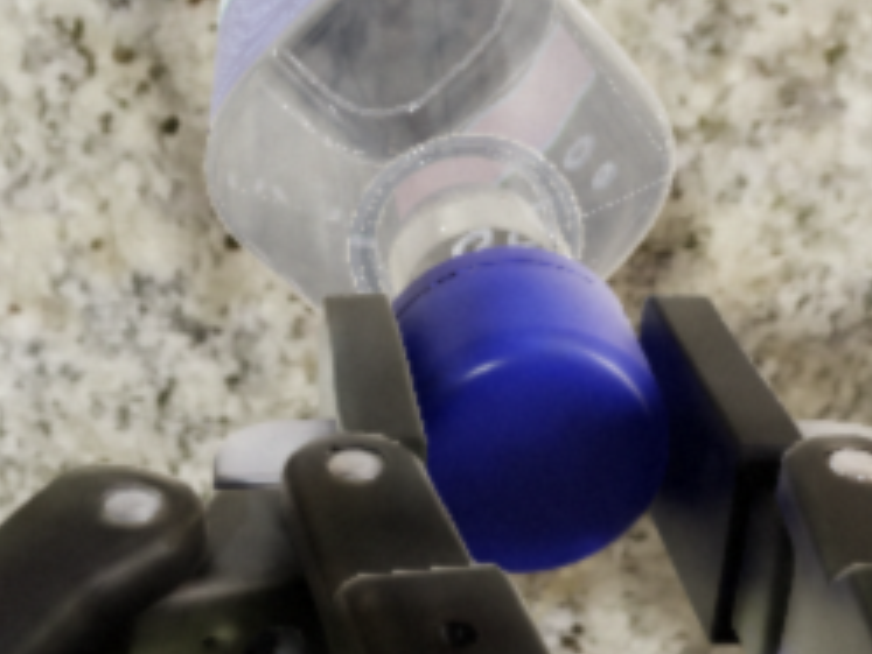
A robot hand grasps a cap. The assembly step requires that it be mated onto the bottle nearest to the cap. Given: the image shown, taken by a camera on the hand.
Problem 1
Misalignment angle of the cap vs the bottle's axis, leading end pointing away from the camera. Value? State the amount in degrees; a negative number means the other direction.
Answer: -2.6

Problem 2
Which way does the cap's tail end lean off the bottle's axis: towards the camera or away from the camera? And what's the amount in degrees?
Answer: 2.6° away
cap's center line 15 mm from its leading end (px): (520, 433)
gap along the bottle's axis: 18.9 mm
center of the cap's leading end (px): (499, 365)
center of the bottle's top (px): (485, 308)

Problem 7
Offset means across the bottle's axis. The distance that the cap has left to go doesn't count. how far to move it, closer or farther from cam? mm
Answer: farther, 1.7 mm
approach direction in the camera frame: [0.00, -0.45, 0.89]
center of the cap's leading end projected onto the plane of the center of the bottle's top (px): (477, 297)
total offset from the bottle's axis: 1.8 mm
